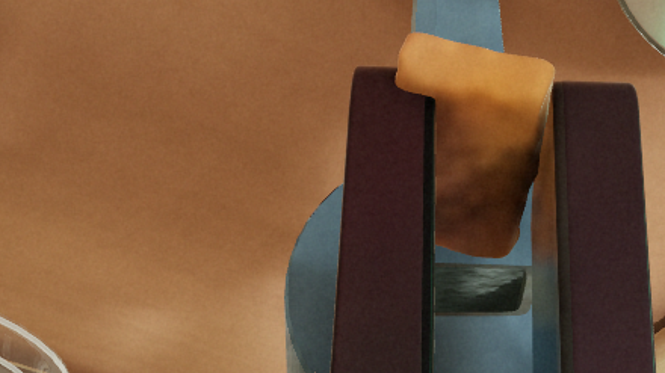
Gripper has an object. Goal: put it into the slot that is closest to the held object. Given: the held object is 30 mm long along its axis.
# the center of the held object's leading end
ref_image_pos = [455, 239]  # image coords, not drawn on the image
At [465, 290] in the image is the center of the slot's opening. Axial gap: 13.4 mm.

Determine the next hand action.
Swing the object's rear end 4° to the far side, pivoting on its leading end. Shift the object 1.8 mm right and 2.4 mm to the far side. Then push it straight in.
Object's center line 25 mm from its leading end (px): [472, 95]
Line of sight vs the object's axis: 27°
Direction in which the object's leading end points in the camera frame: [-0.04, 0.55, 0.83]
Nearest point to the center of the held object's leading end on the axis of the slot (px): [477, 221]
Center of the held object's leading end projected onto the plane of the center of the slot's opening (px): [444, 307]
